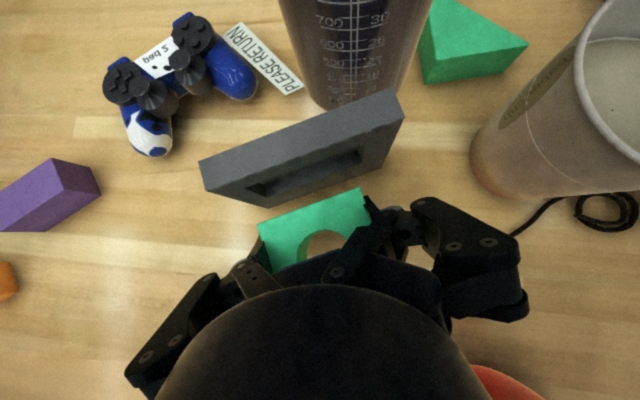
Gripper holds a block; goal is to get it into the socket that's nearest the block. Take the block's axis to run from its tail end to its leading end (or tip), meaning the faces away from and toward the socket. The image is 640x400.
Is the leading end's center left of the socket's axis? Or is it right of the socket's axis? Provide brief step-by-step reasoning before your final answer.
Leading end at (311, 207), socket at (309, 174)
Gap along the axis ≈ 20.3 mm
Pushed straight in, it lands at (302, 182)
Its miss has a component of 8.4 px left
Scale that way ≈ 1.4 px/mm
Offset = 8.4 / 1.4 = 6.0 mm
Answer: left

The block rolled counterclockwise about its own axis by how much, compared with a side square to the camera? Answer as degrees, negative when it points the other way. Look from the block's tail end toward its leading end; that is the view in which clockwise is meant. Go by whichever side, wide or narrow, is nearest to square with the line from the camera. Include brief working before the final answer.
Across its leading end, its midline runs from (265, 224) to (358, 190)
Square to the camera, that would run from (263, 224) to (358, 191)
So it's rolled about 8° counterclockwise
Answer: 8

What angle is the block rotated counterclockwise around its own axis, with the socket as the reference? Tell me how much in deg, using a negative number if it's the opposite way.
1

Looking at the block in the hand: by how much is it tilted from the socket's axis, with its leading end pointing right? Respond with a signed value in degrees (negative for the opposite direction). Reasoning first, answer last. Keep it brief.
Leading end at (311, 207)
30 mm back along its center line: (324, 247)
If it were straight, that would be at (324, 247)
The difference has a component of 0.3 px right
At about 1.4 px/mm, that's 0.3 / 1.4 = 0.2 mm
Its tail end leans asin(0.2 / 30) = 0° that way
Answer: 0

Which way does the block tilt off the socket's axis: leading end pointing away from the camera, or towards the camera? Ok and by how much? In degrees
towards, 1°
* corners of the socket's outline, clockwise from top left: (243, 188), (364, 143), (361, 163), (266, 197)
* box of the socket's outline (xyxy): [243, 143, 364, 197]
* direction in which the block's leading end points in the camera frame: [-0.33, -0.93, 0.15]
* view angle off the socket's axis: 74°
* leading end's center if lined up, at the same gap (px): (318, 202)
